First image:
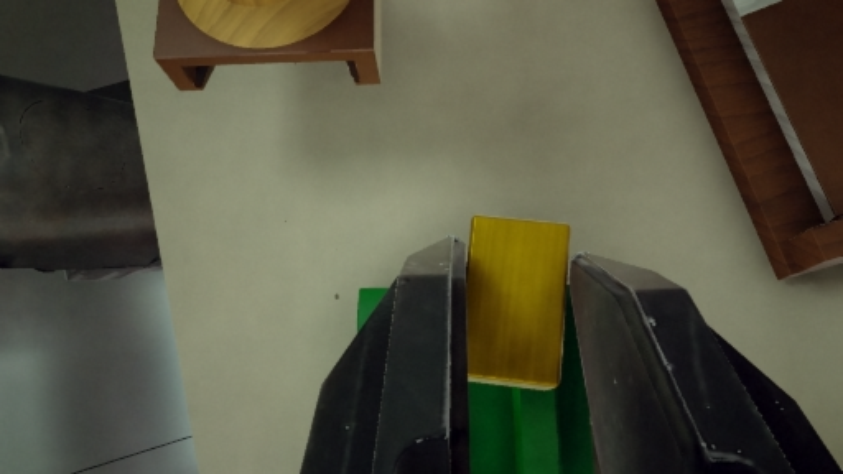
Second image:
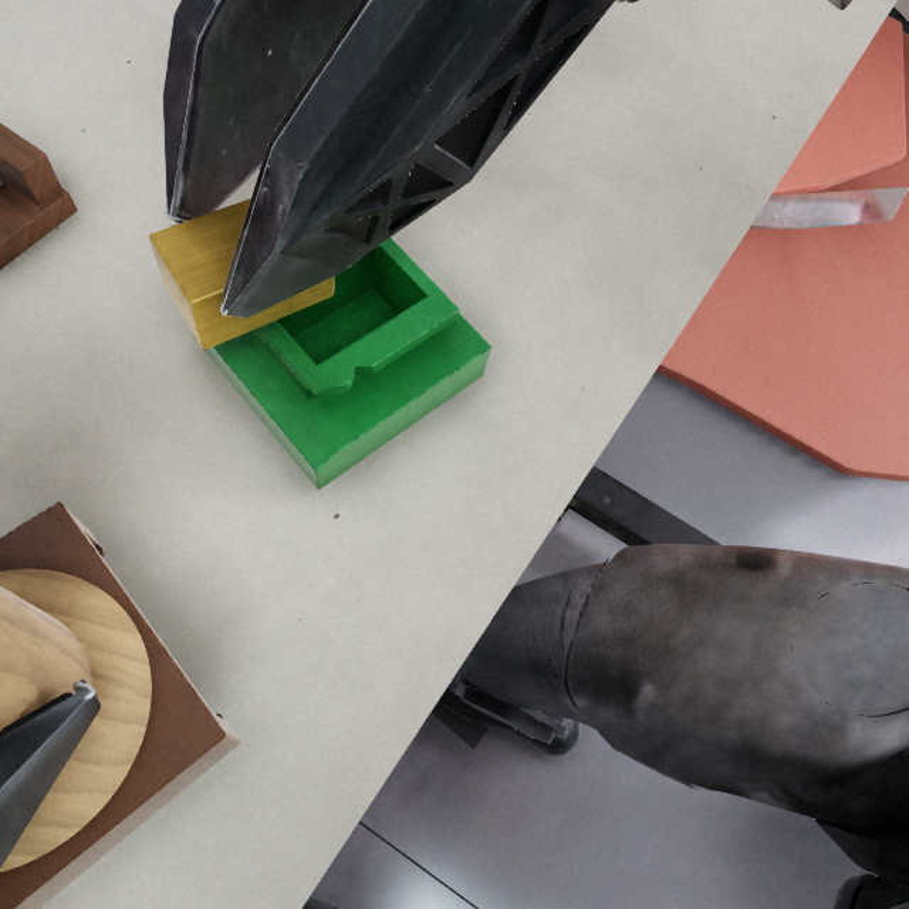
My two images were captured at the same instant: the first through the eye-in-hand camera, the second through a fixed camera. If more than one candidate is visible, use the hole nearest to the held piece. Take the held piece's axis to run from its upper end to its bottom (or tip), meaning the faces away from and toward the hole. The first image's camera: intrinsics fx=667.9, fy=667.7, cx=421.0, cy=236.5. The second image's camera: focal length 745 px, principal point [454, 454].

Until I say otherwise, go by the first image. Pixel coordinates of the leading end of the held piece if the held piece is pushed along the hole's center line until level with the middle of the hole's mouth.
[505, 317]

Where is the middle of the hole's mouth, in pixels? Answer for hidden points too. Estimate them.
[472, 407]

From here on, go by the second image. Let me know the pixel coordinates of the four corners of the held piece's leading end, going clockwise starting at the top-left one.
[163, 285], [294, 235], [336, 297], [203, 353]

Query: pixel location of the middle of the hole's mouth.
[346, 299]

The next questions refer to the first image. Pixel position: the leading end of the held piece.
[509, 310]

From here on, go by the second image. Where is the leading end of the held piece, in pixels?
[251, 291]

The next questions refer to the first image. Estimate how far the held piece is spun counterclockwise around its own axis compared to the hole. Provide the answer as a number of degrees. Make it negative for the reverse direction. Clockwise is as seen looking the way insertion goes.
-8

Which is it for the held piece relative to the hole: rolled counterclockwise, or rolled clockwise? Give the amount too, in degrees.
8 degrees clockwise

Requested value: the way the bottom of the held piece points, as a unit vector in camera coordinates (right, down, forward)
[0.07, 0.25, 0.97]

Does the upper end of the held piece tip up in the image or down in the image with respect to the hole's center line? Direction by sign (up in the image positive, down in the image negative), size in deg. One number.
-1

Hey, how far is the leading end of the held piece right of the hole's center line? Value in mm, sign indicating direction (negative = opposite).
7

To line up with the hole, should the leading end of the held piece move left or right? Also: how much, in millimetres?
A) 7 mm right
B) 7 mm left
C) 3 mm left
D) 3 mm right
B

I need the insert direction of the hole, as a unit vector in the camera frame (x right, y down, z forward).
[0.05, 0.27, 0.96]

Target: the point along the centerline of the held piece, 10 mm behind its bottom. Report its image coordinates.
[512, 301]

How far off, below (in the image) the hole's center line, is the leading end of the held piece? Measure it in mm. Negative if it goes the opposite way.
-16

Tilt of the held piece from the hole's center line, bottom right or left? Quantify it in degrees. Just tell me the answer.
1 degree right

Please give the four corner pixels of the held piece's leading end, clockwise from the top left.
[471, 234], [560, 243], [549, 391], [456, 379]

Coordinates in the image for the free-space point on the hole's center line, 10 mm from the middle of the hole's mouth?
[474, 406]

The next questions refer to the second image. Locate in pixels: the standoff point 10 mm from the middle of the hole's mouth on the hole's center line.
[346, 267]

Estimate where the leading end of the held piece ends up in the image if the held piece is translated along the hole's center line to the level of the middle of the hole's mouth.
[256, 317]

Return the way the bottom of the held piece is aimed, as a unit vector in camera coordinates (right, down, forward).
[-0.15, 0.41, 0.90]
